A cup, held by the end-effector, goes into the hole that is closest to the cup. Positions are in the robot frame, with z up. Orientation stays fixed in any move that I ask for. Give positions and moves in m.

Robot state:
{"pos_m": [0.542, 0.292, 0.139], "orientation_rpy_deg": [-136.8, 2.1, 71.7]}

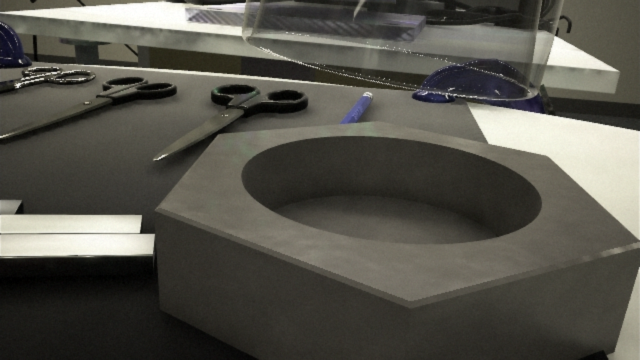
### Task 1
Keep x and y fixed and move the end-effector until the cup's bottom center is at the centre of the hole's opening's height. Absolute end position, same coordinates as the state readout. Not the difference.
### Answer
[0.542, 0.292, 0.108]
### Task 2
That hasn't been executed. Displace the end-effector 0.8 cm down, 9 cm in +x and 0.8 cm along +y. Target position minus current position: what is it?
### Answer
[0.090, 0.008, -0.008]
